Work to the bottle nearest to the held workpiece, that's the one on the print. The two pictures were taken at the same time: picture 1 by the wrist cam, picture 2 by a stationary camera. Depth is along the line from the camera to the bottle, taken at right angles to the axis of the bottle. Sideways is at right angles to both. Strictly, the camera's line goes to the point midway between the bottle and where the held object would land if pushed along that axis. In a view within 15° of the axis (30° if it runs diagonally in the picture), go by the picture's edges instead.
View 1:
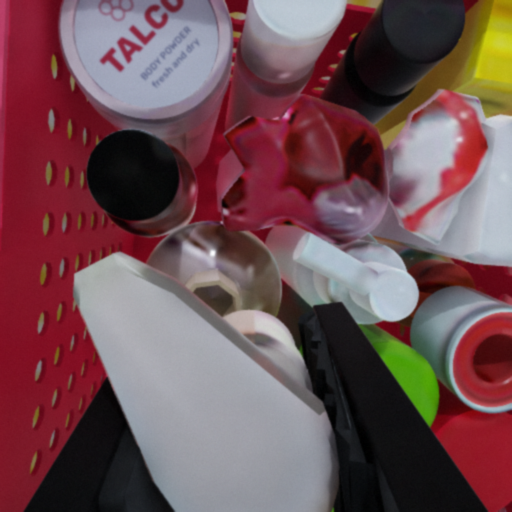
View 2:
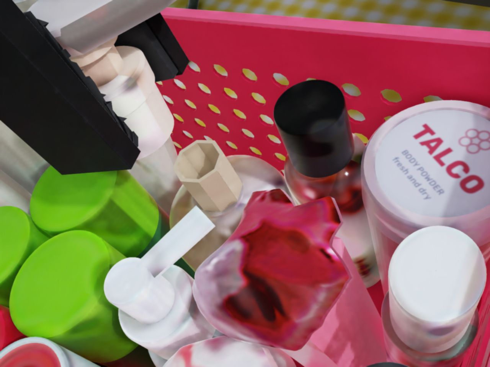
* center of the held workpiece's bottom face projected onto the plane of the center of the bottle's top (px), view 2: [177, 178]
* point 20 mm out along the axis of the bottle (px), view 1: [211, 330]
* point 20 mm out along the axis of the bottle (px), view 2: [174, 126]
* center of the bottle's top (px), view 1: [210, 311]
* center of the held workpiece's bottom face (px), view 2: [140, 133]
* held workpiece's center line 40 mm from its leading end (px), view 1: [253, 452]
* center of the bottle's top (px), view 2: [198, 160]
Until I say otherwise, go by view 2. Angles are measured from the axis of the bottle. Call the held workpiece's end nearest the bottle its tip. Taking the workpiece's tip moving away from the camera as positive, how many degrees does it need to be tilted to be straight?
4°
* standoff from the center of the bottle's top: 2.72 cm
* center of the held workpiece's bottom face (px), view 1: [248, 356]
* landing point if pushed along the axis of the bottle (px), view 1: [239, 325]
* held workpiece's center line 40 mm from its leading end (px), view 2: [69, 30]
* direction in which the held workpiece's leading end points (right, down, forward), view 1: [-0.03, -0.13, 0.99]
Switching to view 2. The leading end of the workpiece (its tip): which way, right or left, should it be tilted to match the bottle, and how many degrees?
Right, 3°
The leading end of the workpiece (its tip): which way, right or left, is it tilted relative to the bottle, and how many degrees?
Left, 3°
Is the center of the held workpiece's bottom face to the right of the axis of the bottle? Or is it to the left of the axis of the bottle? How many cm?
left, 1.01 cm
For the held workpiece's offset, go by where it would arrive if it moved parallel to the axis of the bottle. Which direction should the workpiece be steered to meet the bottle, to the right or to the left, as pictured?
It should be steered to the right.
